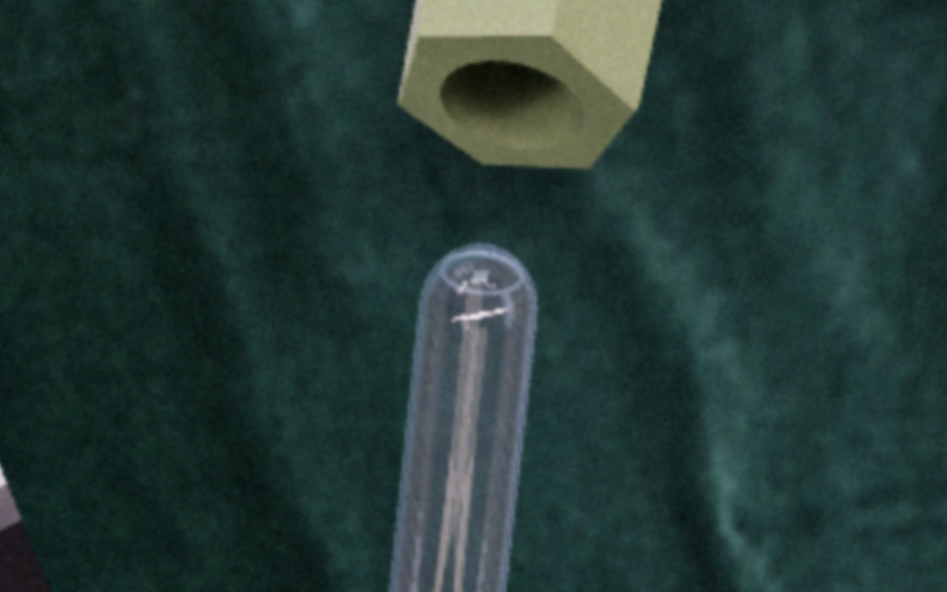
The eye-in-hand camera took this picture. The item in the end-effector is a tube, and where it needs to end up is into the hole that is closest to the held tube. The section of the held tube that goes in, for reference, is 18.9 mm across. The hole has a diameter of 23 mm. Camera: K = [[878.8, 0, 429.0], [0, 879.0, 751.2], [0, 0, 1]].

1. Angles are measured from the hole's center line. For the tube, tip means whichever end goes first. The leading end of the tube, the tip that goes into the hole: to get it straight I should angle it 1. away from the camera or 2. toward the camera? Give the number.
2
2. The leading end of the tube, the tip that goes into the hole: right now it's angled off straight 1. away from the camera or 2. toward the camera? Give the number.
1
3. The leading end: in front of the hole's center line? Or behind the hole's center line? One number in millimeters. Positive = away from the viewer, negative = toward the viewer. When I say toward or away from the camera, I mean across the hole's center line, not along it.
-2
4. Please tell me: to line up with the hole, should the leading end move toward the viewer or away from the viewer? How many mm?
away, 2 mm
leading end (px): (484, 251)
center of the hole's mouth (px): (512, 108)
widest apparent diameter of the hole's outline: 147 px
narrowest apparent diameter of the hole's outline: 84 px
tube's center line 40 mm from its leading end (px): (456, 505)
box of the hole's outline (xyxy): [440, 60, 584, 149]
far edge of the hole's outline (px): (504, 146)
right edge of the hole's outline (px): (583, 125)
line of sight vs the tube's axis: 64°
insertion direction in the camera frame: [0.20, -0.97, -0.16]
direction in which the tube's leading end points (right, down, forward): [0.11, -0.99, -0.06]
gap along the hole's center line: 22 mm
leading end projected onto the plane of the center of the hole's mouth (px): (513, 102)
